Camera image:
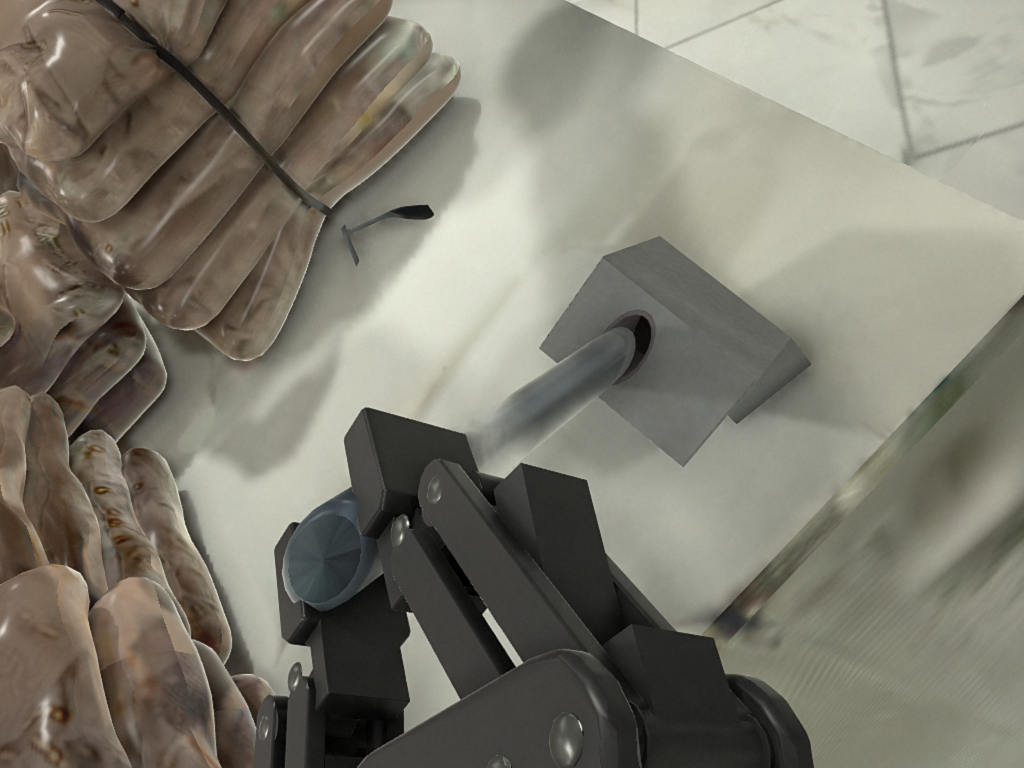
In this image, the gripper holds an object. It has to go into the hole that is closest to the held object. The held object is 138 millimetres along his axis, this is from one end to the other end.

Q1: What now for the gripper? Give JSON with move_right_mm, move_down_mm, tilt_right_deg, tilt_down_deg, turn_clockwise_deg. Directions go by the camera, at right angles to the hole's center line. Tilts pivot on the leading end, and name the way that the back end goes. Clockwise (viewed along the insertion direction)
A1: {"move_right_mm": 2.5, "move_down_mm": -2.1, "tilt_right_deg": -1, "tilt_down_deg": -1, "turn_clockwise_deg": 0}
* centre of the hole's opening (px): (623, 348)
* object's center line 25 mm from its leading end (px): (580, 379)
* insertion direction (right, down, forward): [0.41, -0.23, 0.88]
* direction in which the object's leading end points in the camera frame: [0.39, -0.24, 0.89]
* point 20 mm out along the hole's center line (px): (599, 363)
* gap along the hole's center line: 3.3 mm
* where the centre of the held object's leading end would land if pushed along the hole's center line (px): (614, 354)
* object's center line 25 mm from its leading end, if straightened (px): (578, 378)
